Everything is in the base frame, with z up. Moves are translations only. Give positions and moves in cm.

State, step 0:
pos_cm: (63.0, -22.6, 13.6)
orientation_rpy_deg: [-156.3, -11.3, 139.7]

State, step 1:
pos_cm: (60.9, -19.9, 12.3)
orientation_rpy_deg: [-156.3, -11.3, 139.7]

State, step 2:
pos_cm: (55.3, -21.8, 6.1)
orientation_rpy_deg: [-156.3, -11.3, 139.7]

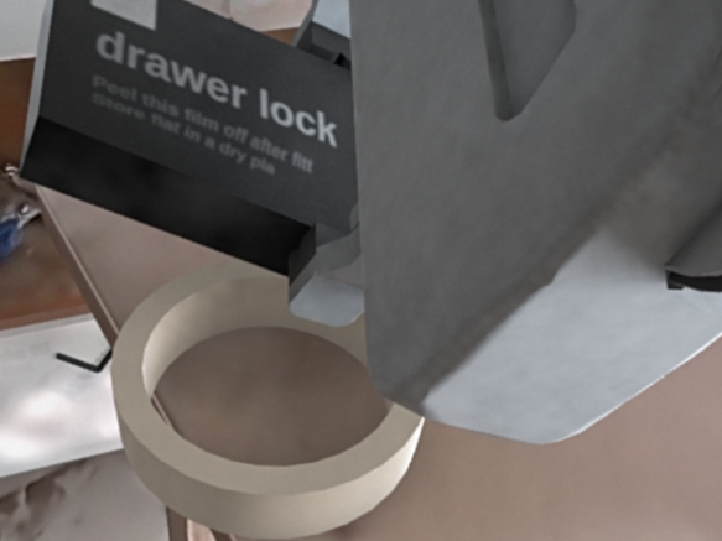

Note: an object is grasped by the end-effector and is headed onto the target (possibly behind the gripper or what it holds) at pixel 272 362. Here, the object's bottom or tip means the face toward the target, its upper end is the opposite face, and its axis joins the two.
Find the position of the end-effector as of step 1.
(60.9, -19.9, 12.3)
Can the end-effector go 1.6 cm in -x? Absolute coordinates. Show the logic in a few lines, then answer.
Now at (55.3, -21.8, 6.1)
Move by (-1.6, 0.0, 0.0)
x: 55.3 - 1.6 = 53.7
y: -21.8 + 0.0 = -21.8
z: 6.1 + 0.0 = 6.1
So: (53.7, -21.8, 6.1)
